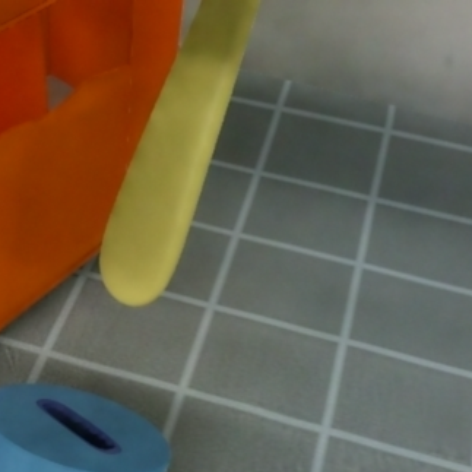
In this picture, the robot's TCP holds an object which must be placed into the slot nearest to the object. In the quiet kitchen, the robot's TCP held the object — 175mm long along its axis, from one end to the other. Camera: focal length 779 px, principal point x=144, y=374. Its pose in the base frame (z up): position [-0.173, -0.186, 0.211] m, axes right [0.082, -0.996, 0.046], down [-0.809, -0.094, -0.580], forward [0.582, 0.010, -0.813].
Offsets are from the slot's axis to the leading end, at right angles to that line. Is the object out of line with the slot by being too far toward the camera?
No

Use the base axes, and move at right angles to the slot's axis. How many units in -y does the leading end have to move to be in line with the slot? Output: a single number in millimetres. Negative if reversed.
-1.2

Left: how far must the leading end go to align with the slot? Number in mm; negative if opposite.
1.2

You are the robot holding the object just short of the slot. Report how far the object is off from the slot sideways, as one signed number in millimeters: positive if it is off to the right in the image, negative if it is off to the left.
+1.2 mm

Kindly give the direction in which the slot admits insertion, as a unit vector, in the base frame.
[-0.57, 0.21, -0.79]

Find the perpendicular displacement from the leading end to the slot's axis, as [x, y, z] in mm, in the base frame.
[-5.5, 1.2, 4.3]

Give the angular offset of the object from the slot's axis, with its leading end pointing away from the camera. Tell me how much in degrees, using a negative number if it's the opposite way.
1

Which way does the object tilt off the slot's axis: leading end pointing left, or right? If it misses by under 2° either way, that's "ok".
left

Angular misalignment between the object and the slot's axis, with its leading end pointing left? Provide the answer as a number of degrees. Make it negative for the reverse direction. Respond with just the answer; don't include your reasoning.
3

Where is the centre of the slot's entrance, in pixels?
x=78, y=425

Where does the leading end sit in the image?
x=121, y=301

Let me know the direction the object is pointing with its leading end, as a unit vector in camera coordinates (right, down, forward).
[-0.34, 0.88, 0.33]

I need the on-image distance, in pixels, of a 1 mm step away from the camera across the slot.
1.7

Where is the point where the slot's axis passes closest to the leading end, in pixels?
x=113, y=307

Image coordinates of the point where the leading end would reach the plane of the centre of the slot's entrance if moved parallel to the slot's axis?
x=86, y=415

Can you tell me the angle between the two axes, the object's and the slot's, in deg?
3°
